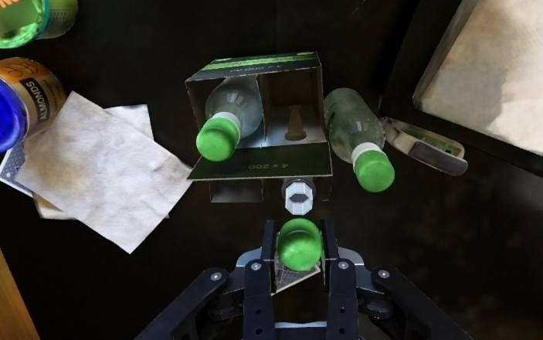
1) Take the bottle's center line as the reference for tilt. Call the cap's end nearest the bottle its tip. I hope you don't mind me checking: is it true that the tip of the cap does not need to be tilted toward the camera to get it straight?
No
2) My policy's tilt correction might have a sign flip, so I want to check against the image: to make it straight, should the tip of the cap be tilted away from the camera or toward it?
The tip should be tilted toward the camera.
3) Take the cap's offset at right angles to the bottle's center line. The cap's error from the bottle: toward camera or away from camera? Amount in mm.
Away from camera, 2 mm.
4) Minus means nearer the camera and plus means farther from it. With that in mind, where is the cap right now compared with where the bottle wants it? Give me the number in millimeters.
+2 mm
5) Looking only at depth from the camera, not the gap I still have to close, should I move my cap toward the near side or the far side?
Toward the near side.
